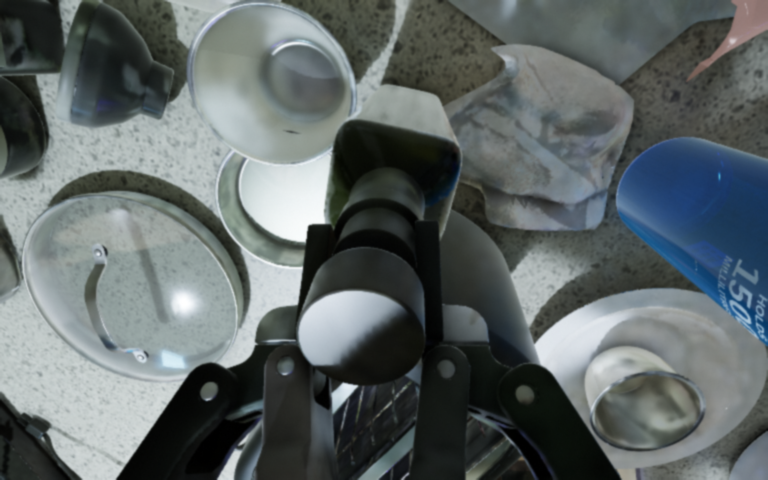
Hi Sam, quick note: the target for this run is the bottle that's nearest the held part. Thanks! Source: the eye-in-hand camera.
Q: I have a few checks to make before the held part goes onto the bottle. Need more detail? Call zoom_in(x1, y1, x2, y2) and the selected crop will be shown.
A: zoom_in(300, 180, 470, 350)
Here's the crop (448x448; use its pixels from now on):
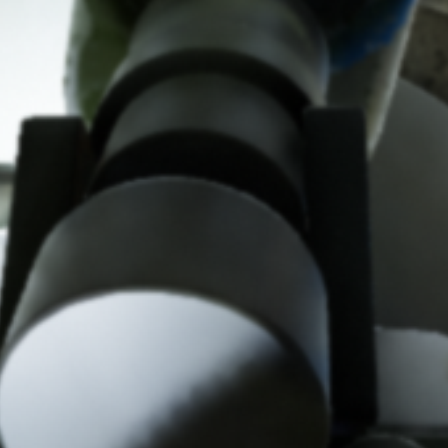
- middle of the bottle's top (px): (193, 235)
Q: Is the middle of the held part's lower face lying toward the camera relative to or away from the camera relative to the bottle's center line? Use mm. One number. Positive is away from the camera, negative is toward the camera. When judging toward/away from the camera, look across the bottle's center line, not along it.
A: 3.5
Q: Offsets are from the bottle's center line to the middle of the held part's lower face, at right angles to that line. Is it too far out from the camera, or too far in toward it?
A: Too far out from the camera, 3.5 mm.
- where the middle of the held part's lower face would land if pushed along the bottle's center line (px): (187, 262)
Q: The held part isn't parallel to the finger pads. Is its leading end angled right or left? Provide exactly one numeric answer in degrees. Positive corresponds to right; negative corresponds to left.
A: 0
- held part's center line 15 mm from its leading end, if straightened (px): (161, 384)
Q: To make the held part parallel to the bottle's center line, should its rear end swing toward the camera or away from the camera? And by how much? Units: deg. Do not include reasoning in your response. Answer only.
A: toward, 4°
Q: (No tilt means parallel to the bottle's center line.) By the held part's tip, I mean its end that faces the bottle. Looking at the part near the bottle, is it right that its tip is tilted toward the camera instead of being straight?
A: Yes
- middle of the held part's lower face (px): (179, 297)
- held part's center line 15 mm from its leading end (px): (163, 395)
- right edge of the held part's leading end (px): (321, 324)
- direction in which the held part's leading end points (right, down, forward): [0.07, -0.49, 0.87]
